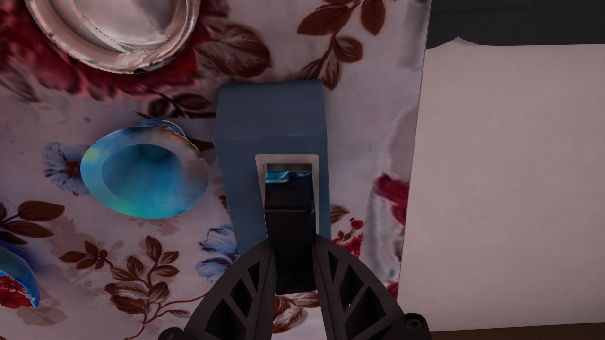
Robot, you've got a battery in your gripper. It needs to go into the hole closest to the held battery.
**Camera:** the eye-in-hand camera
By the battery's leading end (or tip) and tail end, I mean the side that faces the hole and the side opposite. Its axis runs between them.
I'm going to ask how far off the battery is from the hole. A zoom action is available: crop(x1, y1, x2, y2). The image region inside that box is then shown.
crop(180, 120, 390, 330)
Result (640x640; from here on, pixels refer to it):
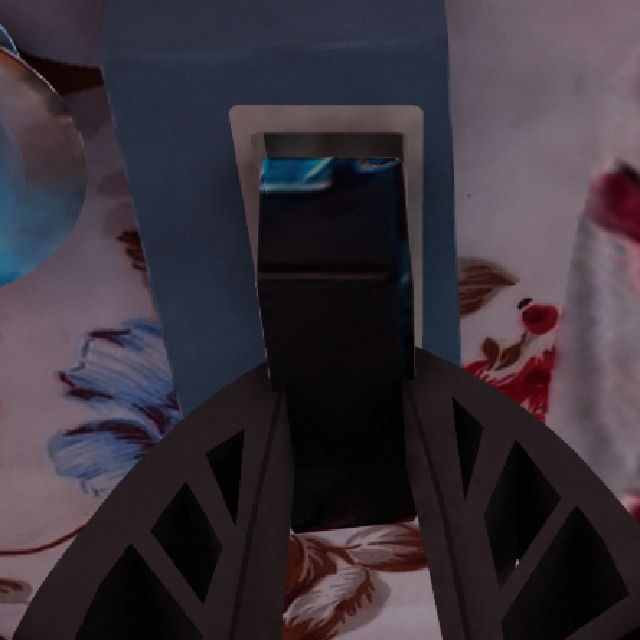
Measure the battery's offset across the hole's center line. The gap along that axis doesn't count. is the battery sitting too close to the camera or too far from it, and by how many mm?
too close to the camera, 1.7 mm
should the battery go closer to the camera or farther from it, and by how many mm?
farther from the camera, 1.7 mm
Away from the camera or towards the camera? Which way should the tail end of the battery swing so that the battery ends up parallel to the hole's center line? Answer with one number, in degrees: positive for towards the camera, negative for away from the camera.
-8
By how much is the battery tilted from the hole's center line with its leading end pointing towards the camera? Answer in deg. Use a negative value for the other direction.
-8
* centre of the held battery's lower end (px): [344, 279]
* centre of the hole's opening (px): [341, 248]
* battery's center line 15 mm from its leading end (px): [346, 351]
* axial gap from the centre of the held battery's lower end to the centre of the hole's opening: 7.6 mm
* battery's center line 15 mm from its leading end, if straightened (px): [346, 363]
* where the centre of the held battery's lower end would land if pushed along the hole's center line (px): [343, 239]
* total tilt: 8 degrees
